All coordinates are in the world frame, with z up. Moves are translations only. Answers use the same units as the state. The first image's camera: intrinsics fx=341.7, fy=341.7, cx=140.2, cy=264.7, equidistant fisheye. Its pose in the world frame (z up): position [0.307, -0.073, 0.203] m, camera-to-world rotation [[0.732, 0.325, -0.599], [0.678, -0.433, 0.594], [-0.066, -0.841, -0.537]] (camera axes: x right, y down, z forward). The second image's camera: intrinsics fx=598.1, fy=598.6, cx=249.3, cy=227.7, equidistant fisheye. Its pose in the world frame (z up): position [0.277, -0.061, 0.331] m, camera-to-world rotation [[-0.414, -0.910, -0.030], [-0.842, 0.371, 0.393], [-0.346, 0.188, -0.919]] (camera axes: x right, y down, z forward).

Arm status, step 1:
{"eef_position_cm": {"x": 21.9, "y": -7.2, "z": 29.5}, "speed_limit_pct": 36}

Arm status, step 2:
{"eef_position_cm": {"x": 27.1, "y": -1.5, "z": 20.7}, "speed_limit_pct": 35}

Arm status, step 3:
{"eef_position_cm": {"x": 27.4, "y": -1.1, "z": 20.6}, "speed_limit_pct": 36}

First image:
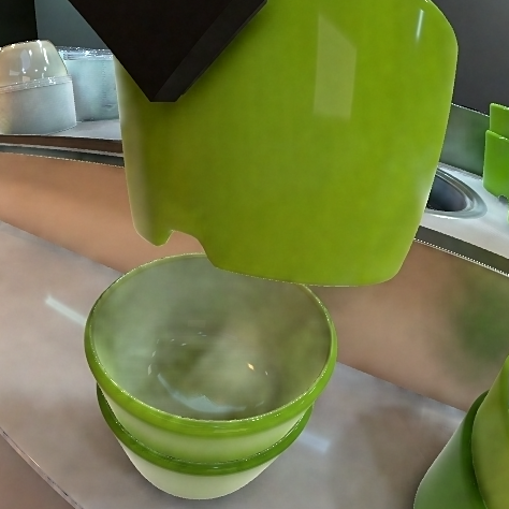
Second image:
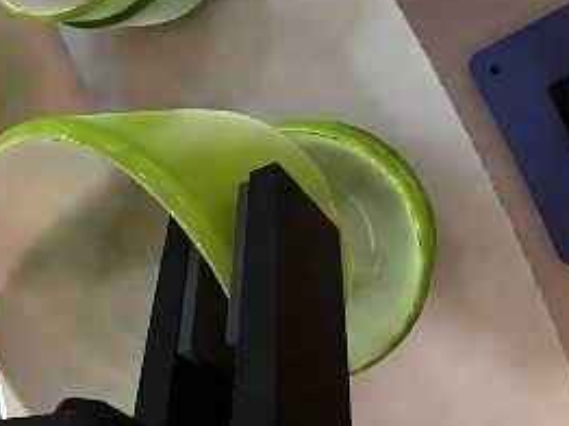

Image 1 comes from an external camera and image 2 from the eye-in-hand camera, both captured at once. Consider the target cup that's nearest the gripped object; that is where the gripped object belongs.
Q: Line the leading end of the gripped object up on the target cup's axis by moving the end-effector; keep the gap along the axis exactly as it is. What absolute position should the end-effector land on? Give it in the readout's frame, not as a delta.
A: {"x": 25.6, "y": -1.3, "z": 20.6}
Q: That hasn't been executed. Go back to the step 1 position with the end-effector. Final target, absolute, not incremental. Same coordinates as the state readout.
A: {"x": 21.9, "y": -7.2, "z": 29.5}
